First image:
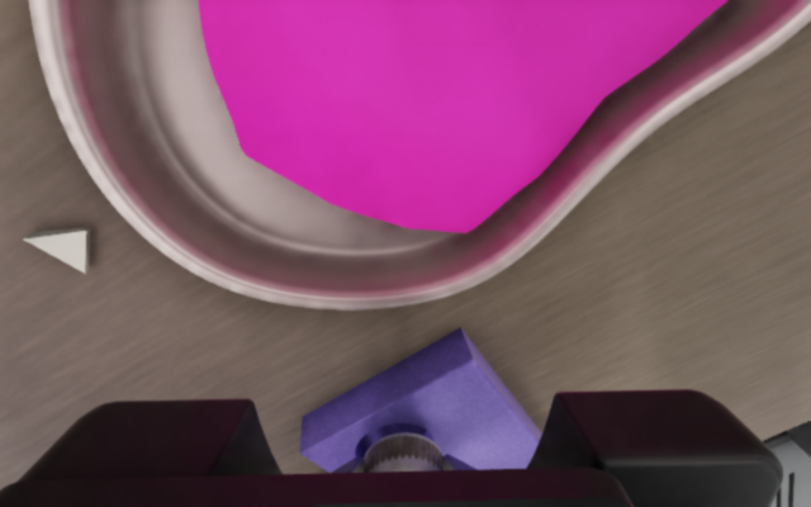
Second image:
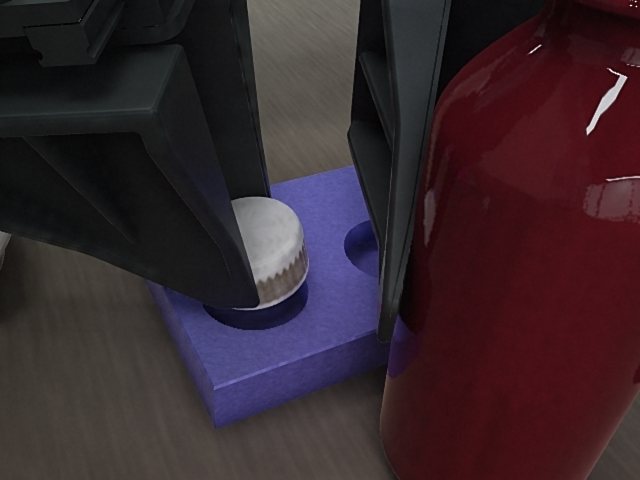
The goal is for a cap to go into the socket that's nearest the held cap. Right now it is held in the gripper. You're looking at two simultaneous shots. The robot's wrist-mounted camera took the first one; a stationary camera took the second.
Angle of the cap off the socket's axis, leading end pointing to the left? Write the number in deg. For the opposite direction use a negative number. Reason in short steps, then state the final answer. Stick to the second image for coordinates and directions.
Leading end at (255, 269)
10 mm back along its center line: (249, 244)
If it were straight, that would be at (255, 241)
The difference has a component of 6.4 px to the left
At about 3.7 px/mm, that's 6.4 / 3.7 = 1.7 mm
Its back end leans asin(1.7 / 10) = 10° that way, so its leading end points to the right
=> -10
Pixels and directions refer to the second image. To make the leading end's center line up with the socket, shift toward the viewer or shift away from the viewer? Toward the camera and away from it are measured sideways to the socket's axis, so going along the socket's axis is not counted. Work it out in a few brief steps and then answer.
The second image: leading end at (255, 269), socket at (254, 290)
The first image: leading end at (403, 462), socket at (394, 448)
Let g be the gap along the axis, d the offset away from the second image's camera, and s the offset to the right in the second image
s ≈ 0.4 mm
In the second image it looks 6.0 mm out along the axis: 0.73 g + 0.69 d = 6.0
In the first image it looks 2.5 mm across the axis (right is positive): 1.0 d + 0.07 s = 2.5
Solving: g = 5.9 mm, d = 2.5 mm
=> toward
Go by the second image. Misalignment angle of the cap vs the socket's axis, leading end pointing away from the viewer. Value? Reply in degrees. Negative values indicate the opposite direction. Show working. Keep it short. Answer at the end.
If it were straight, the cap would be seen about 49° from end-on
It's seen about 44° from end-on
Its back end leans 49 - 44 = 5° toward the viewer, so its leading end points away from the viewer
=> 5
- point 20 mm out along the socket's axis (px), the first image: (402, 502)
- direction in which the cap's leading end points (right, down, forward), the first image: [-0.04, -0.38, 0.93]
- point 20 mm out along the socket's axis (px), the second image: (254, 235)
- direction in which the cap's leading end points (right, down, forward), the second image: [0.11, 0.71, 0.70]
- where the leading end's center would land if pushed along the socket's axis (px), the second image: (255, 284)
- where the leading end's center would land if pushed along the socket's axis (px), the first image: (401, 447)
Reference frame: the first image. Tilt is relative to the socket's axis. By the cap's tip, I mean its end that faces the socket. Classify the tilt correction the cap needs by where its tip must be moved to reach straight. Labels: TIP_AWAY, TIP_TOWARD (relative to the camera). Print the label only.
TIP_TOWARD
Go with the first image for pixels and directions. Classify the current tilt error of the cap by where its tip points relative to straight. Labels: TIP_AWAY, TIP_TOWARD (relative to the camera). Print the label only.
TIP_AWAY
